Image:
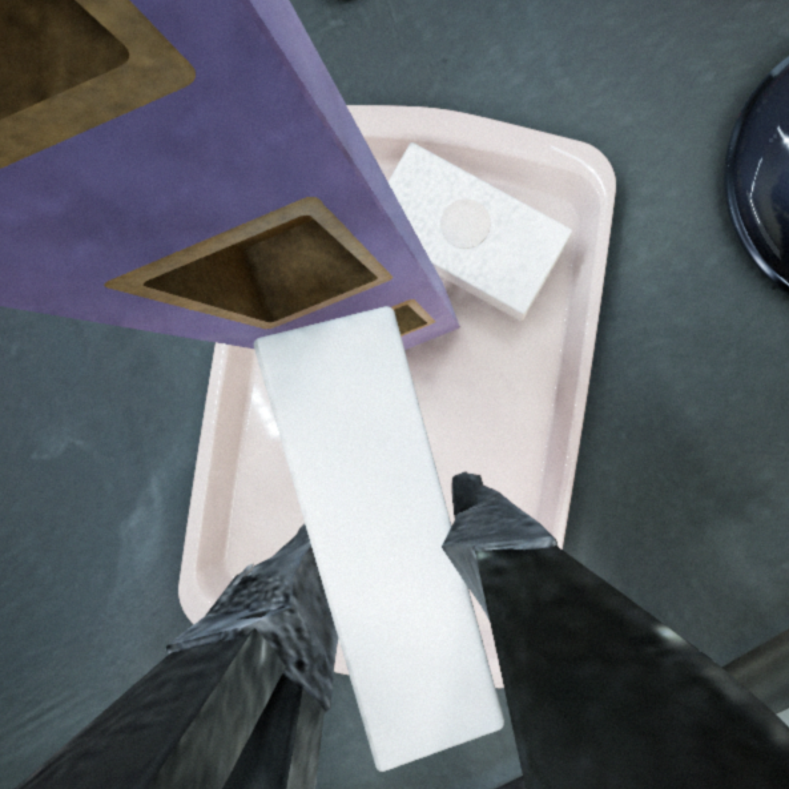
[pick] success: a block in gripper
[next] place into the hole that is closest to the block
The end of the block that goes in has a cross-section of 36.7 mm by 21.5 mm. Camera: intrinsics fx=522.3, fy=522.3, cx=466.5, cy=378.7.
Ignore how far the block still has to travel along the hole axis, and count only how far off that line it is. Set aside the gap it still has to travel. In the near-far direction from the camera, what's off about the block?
It's too far from the camera.
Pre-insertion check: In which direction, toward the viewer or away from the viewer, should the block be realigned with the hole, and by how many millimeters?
Toward the viewer, 7.2 mm
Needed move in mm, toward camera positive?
7.2 mm
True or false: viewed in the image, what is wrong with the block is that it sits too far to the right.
True
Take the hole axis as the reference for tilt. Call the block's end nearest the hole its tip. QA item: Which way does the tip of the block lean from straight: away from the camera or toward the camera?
The tip leans 8° toward the camera.
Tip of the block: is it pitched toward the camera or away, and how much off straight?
Toward, 8°
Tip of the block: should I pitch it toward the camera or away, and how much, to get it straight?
Away, 8°
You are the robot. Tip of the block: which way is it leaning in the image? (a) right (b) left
a
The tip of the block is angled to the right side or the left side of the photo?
It is angled to the right side.
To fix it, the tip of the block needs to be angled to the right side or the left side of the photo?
It needs to be angled to the left side.
